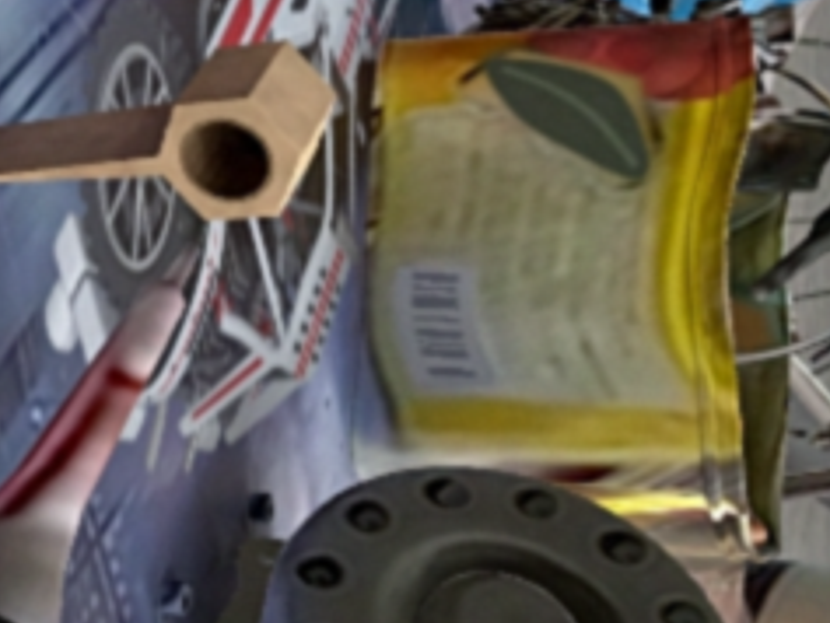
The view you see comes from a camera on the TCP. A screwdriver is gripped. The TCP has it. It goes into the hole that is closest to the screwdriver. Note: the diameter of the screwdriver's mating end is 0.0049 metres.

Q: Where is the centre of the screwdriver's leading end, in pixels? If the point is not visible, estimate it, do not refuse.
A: (194, 246)
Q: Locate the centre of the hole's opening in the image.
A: (226, 161)
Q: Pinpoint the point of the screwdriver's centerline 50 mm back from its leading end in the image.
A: (25, 532)
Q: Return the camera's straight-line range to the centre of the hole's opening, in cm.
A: 20.5 cm
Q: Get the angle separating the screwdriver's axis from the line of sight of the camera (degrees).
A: 36 degrees
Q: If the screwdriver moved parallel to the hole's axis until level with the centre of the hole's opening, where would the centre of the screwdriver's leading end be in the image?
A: (249, 158)
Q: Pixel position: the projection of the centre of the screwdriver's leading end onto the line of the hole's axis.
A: (169, 248)
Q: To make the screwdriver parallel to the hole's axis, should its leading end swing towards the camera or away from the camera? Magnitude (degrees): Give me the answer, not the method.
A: 0 degrees
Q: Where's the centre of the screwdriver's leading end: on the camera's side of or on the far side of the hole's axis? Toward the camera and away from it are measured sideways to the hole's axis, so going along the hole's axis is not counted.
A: camera's side
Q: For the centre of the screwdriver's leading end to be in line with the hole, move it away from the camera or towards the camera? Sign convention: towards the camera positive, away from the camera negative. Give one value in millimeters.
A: -2.0
